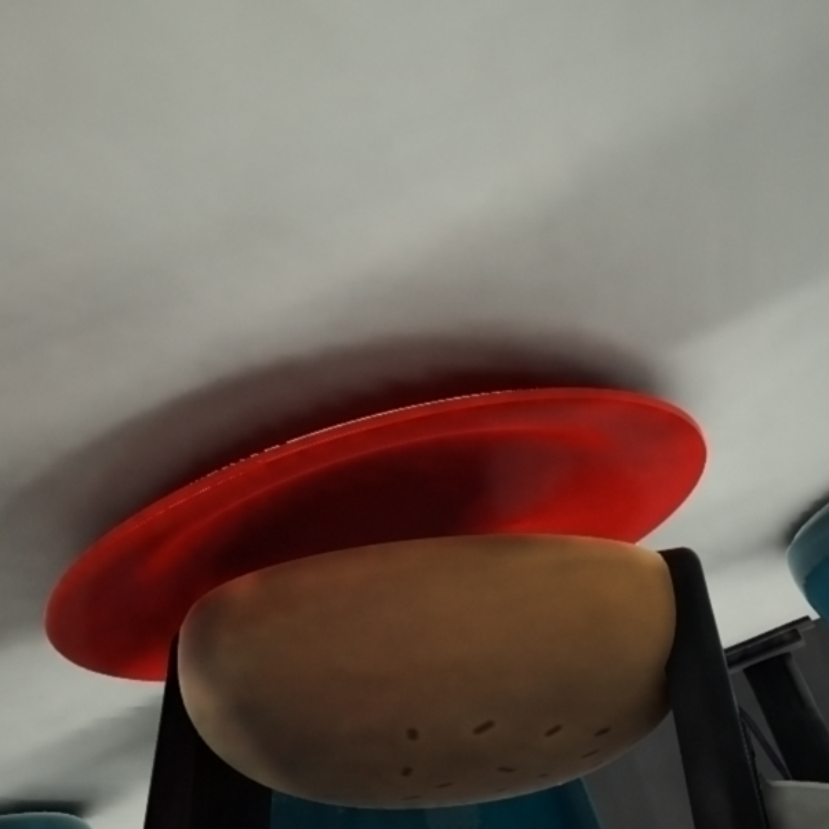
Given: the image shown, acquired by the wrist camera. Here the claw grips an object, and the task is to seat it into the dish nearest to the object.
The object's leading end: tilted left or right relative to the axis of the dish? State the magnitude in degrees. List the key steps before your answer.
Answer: Leading end at (436, 602)
20 mm back along its center line: (449, 760)
If it were straight, that would be at (480, 753)
The difference has a component of 32.1 px left
At about 7.82 px/mm, that's 32.1 / 7.82 = 4.1 mm
Its rear end leans asin(4.1 / 20) = 12° that way, so its leading end points right
Answer: Right, 12°
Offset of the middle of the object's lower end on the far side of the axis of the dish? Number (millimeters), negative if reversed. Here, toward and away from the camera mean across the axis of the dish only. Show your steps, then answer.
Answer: Leading end at (436, 602), dish at (390, 569)
Gap along the axis ≈ 8.9 mm
Pushed straight in, it lands at (418, 543)
Its miss has a component of 15.8 px towards the camera
Scale that way ≈ 2.08 px/mm
Offset = 15.8 / 2.08 = 7.6 mm
Answer: -7.6
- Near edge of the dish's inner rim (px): (351, 456)
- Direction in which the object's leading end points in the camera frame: [-0.08, -0.85, 0.52]
